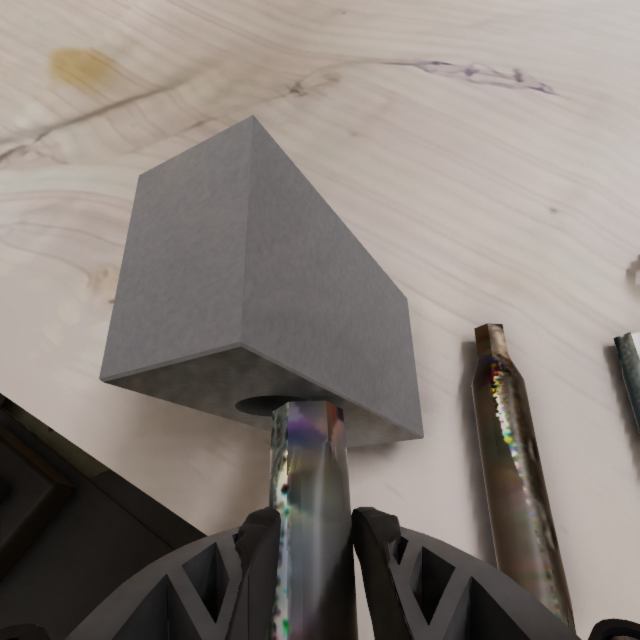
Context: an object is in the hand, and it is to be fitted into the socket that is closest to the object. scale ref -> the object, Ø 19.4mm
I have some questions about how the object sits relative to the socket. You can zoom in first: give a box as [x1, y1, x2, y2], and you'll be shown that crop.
[90, 270, 460, 640]
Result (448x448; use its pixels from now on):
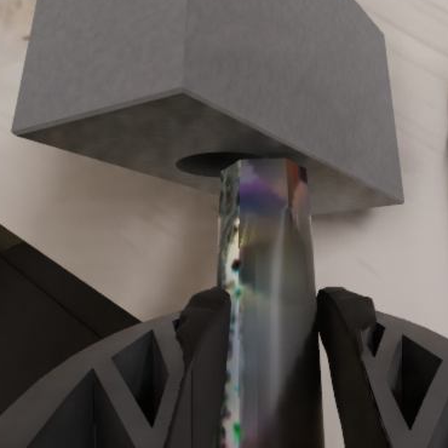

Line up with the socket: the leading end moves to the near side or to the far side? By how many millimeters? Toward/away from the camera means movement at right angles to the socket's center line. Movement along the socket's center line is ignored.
far side, 3.1 mm

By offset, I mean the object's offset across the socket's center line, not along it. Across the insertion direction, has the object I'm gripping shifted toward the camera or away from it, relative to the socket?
It has shifted toward the camera.

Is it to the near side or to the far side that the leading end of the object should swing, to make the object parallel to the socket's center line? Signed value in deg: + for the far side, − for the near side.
-1.9

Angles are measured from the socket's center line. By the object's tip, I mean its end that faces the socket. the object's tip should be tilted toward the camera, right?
yes

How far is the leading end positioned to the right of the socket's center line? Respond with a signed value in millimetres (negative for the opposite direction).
8.3

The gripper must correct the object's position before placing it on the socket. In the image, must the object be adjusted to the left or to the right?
To the left

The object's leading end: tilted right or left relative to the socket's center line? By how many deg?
left, 0.6°
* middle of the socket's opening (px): (225, 165)
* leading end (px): (263, 169)
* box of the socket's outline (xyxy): [175, 151, 274, 177]
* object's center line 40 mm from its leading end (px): (268, 386)
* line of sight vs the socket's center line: 75.3°
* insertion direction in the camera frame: [-0.02, -0.90, 0.43]
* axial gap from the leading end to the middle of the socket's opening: 1.8 mm
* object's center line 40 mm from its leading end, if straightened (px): (266, 386)
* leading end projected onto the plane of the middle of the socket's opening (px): (263, 161)
